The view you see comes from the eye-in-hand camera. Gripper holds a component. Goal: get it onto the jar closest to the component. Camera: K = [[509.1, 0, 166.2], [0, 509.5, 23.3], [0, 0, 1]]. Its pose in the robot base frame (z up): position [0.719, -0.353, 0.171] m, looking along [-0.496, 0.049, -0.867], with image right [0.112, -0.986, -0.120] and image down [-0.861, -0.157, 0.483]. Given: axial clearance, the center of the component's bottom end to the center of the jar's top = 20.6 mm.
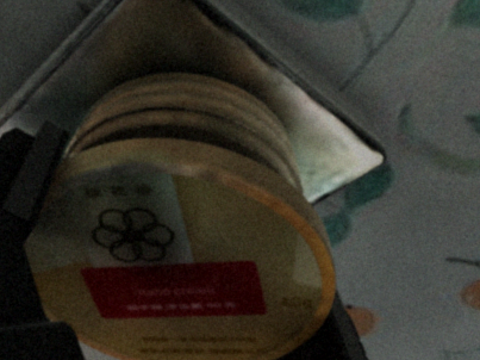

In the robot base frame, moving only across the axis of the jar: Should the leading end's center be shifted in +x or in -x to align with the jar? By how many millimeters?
-x, 12.5 mm
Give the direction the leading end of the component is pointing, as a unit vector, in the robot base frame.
[-0.01, 0.00, -1.00]
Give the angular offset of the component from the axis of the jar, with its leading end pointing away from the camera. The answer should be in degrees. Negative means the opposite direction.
1
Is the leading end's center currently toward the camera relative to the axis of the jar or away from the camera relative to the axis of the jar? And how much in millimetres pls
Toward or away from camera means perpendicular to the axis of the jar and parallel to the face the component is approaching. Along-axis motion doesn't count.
toward, 12.5 mm
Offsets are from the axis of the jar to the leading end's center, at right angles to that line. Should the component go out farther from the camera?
Yes
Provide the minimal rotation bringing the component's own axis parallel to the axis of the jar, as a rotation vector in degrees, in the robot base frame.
[0, -1, 0]
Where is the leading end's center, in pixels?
(172, 256)
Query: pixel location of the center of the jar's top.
(175, 220)
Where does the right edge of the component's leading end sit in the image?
(327, 280)
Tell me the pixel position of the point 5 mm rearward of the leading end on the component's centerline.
(170, 274)
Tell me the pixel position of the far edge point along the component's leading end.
(161, 343)
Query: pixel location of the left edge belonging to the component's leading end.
(23, 232)
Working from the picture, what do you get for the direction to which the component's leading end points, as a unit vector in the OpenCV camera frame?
[0.12, -0.47, 0.87]
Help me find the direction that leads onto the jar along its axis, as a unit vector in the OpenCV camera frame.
[0.12, -0.48, 0.87]
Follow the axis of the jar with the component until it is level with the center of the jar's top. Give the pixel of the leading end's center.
(180, 190)
